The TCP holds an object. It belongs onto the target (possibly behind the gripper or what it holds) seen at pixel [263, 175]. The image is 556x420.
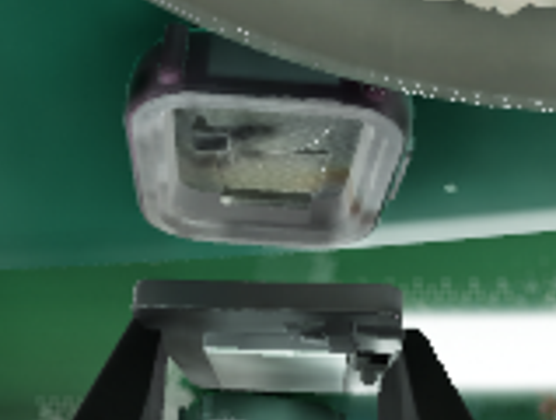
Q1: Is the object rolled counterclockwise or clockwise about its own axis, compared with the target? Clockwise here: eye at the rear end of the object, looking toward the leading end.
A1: counterclockwise
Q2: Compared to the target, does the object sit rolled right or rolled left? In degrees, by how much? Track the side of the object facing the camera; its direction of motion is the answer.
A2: 10° left
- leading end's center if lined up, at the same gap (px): [253, 335]
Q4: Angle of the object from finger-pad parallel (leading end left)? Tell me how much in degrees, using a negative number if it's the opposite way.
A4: 0
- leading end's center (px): [282, 332]
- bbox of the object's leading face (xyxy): [128, 276, 403, 371]
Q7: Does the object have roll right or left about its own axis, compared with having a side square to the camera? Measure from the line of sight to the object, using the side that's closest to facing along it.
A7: left
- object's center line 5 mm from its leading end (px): [280, 371]
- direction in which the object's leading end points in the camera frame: [0.05, -0.88, 0.48]
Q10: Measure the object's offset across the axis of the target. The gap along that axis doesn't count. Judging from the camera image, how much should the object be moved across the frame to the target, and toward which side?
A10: 4 mm toward the left
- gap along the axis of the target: 22 mm
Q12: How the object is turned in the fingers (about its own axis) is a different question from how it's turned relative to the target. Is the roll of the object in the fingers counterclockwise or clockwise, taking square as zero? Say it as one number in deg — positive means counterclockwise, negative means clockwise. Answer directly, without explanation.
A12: 10
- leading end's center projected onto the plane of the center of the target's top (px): [290, 169]
